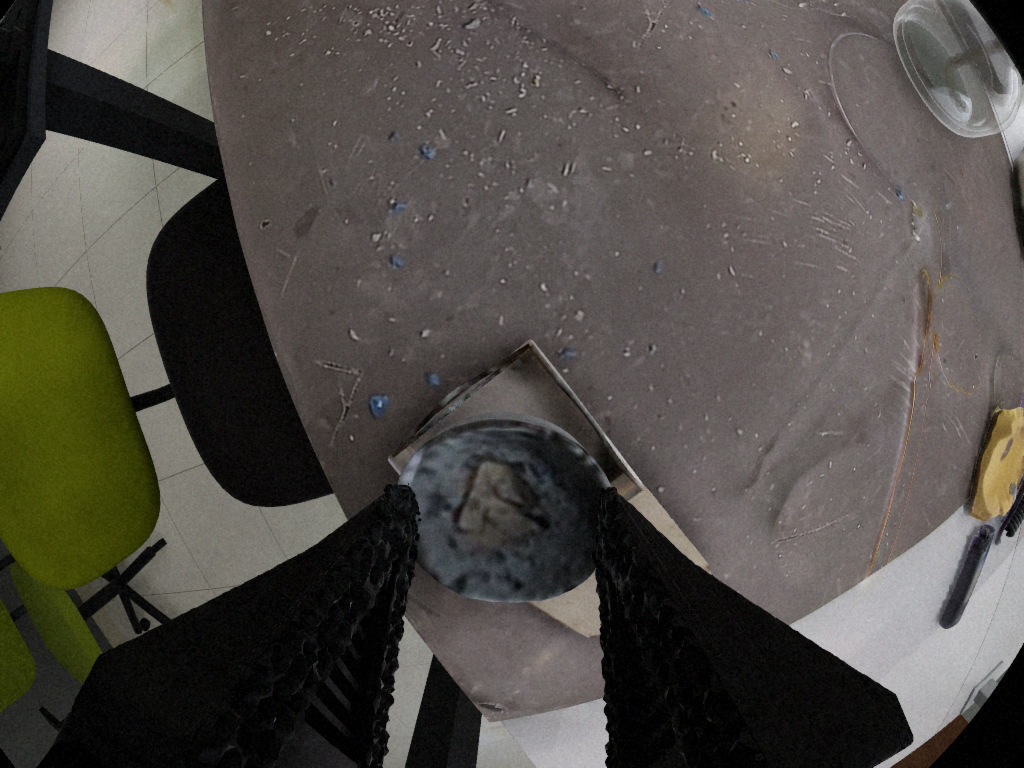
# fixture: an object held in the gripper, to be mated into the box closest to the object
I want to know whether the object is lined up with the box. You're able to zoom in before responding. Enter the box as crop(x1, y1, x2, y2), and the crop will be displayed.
crop(270, 180, 790, 700)
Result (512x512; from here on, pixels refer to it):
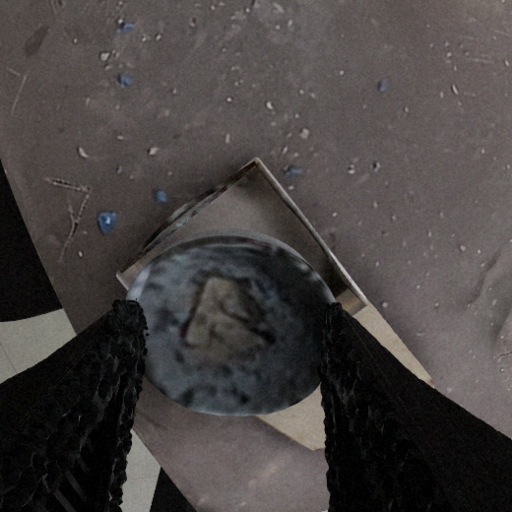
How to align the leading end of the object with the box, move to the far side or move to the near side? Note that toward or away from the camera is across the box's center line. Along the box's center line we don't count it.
Near side
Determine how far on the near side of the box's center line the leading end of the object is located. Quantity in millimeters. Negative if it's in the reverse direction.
-2.6
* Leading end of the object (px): (231, 314)
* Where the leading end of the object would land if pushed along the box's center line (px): (232, 301)
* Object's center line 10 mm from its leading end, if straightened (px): (229, 332)
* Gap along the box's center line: 8.3 mm
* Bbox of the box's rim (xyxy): [118, 165, 367, 396]
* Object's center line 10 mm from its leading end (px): (229, 333)
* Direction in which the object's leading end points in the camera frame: [0.02, -0.20, 0.98]
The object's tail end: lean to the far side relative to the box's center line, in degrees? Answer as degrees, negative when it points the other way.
+1
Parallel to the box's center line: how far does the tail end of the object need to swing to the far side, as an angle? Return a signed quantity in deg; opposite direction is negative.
-1
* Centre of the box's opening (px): (243, 294)
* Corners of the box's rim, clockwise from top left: (118, 275), (257, 165), (367, 307), (232, 396)
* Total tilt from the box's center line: 1 deg
